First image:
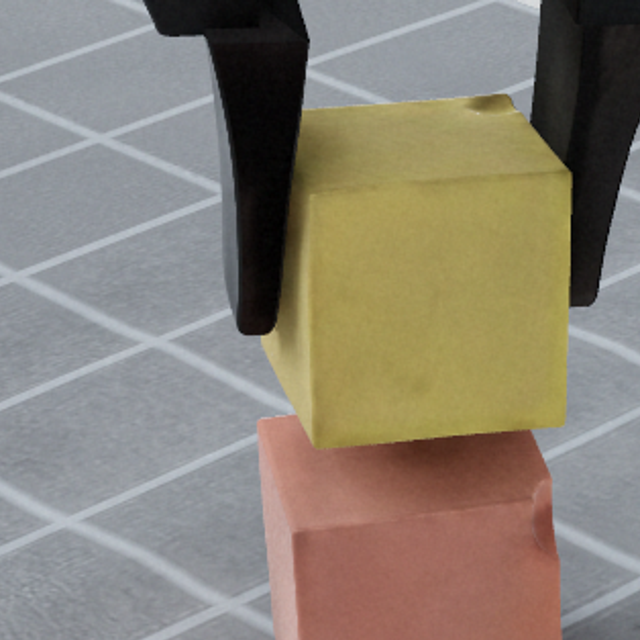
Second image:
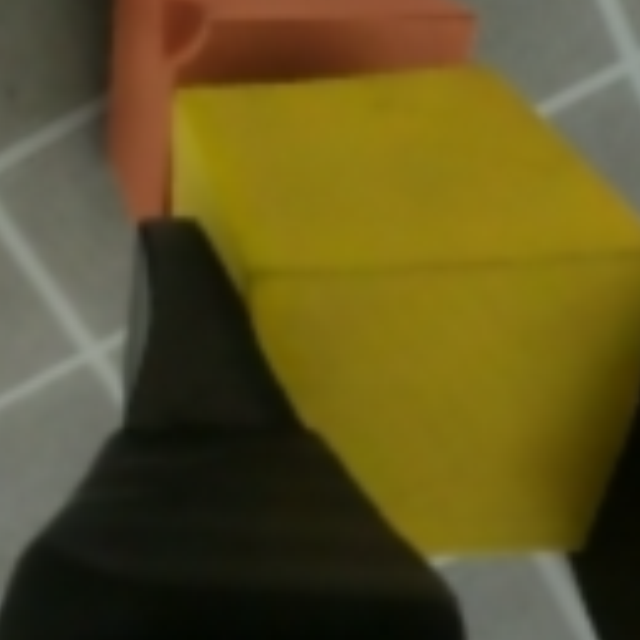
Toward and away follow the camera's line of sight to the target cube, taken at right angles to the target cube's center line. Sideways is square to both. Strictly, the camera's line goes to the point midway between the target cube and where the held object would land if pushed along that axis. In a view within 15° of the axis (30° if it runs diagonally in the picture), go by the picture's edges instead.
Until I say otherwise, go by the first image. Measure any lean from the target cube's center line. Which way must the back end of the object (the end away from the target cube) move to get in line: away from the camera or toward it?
Toward it

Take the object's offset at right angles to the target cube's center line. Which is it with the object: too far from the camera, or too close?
Too far from the camera, 3 mm.

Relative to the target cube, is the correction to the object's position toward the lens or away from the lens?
Toward the lens

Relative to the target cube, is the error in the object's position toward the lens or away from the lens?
Away from the lens

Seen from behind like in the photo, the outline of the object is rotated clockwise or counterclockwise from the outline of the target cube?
counterclockwise

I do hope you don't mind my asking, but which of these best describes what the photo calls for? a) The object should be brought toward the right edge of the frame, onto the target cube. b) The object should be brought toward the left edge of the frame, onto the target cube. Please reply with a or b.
b

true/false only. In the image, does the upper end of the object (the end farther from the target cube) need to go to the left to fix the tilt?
true

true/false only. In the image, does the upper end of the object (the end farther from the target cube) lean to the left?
false

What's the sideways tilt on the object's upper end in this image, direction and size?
Right, 4.6°

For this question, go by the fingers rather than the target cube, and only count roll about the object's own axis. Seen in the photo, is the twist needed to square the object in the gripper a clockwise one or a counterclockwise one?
It's a clockwise twist.
